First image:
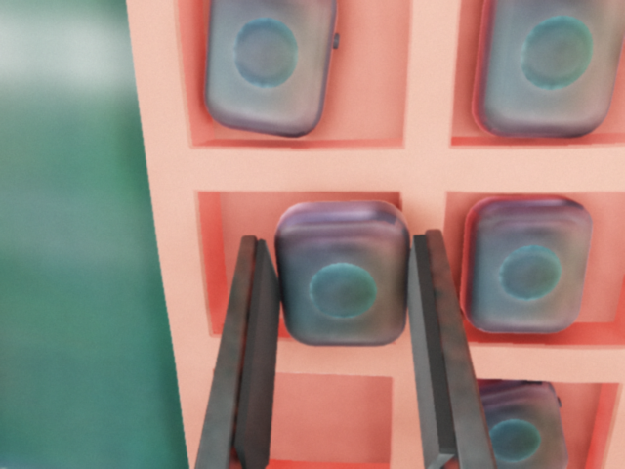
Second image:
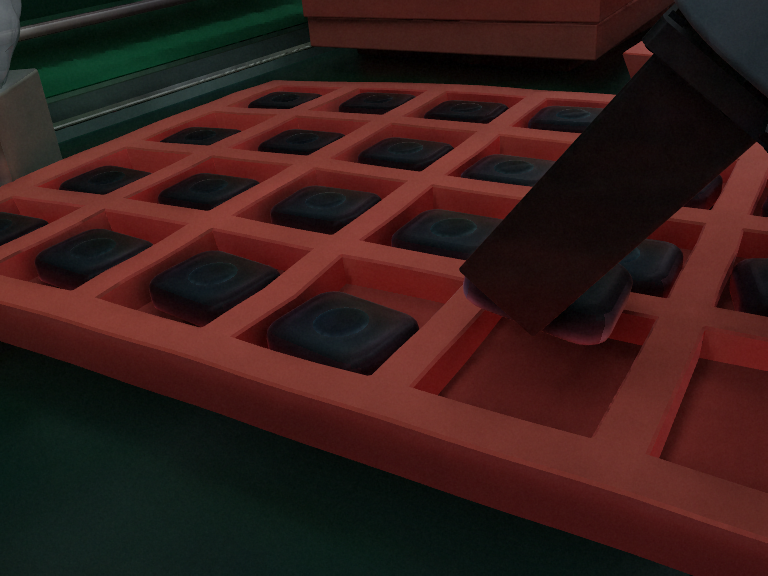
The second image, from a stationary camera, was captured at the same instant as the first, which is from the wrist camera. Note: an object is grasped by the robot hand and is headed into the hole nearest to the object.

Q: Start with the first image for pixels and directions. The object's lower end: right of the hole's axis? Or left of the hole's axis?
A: right

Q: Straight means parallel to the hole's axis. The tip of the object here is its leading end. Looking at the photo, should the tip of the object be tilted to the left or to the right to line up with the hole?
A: To the right.

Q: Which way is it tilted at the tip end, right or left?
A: left

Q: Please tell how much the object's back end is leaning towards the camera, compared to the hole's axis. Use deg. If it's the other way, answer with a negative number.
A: -11

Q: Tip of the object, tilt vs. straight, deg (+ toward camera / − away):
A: 11°

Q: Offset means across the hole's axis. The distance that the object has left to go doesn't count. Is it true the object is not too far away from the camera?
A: Yes

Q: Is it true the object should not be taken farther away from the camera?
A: No
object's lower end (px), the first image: (343, 268)
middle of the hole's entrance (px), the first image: (299, 269)
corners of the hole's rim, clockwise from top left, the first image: (196, 191), (403, 192), (395, 343), (210, 337)
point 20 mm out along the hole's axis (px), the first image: (292, 294)
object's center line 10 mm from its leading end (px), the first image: (342, 286)
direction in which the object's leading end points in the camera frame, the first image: [0.08, -0.48, 0.87]
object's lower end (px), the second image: (544, 297)
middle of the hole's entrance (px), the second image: (541, 350)
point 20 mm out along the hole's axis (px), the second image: (541, 295)
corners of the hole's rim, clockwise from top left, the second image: (502, 286), (658, 316), (593, 438), (411, 387)
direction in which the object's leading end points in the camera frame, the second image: [-0.09, 0.82, 0.56]
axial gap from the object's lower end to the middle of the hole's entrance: 10 mm
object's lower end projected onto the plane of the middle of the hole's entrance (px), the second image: (543, 324)
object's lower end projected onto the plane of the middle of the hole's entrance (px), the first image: (343, 257)

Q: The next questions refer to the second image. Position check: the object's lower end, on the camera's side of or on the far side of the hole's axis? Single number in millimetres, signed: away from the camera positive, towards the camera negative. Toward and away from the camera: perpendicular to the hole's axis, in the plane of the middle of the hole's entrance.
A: +16
